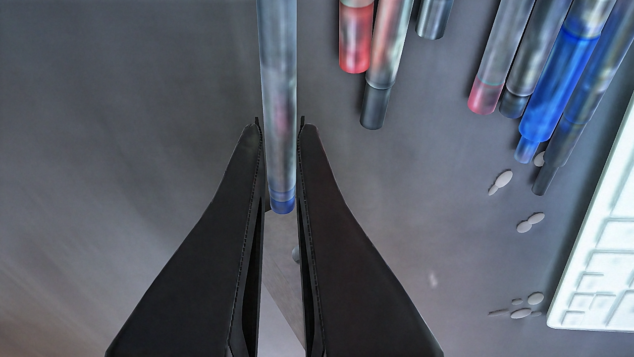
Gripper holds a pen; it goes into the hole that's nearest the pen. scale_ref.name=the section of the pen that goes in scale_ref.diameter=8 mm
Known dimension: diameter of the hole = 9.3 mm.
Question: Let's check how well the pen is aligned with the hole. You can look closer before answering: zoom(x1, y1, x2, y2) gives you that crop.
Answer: zoom(140, 117, 380, 357)
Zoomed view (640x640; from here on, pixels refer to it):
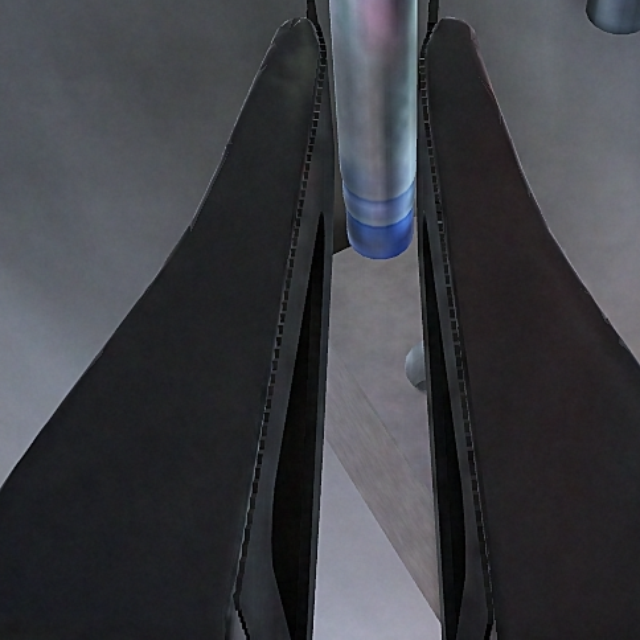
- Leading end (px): [380, 235]
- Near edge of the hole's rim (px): [439, 395]
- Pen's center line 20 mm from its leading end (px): [377, 121]
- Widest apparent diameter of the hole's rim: 69 px
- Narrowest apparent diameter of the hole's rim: 57 px
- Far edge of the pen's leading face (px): [380, 209]
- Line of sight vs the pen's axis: 37 deg
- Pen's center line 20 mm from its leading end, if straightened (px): [377, 120]
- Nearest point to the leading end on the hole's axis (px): [442, 205]
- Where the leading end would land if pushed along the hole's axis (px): [385, 395]

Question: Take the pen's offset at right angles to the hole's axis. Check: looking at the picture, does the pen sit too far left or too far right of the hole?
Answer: Too far left

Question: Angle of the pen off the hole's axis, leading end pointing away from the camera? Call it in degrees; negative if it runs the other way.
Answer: 0

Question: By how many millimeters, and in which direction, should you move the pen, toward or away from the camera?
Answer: 4.5 mm away from the camera

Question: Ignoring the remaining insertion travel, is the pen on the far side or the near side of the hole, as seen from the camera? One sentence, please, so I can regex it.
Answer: It is on the near side.
